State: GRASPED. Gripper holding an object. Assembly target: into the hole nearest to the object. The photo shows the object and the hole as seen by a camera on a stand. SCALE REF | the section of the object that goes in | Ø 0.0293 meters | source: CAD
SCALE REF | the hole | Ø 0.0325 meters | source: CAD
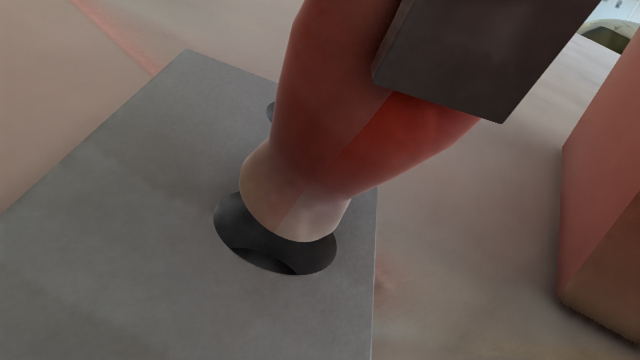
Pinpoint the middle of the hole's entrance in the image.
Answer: [276, 229]
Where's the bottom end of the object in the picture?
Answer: [286, 199]
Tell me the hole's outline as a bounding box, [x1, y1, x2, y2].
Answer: [213, 190, 336, 275]
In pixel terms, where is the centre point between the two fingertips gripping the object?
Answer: [421, 14]
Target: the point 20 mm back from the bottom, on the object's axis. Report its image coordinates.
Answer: [327, 144]
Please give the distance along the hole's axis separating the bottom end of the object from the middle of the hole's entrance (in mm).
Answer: 7.4
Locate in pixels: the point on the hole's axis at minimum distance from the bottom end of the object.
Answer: [285, 206]
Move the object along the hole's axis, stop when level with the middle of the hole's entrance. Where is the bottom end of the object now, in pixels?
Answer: [277, 222]
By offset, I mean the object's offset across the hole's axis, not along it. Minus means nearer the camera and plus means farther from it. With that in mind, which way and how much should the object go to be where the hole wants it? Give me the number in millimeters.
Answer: -3.1 mm
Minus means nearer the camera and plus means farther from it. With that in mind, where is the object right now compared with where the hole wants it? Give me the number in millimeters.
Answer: +3.1 mm
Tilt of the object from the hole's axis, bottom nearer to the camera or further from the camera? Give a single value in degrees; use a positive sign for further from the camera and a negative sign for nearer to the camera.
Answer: 7.8
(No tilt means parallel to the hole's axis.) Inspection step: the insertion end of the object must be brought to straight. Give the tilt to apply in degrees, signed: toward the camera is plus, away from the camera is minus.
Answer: 7.8°
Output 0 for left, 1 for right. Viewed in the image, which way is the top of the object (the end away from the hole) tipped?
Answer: 1
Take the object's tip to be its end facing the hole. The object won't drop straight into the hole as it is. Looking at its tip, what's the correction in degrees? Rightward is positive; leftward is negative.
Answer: +12.1°
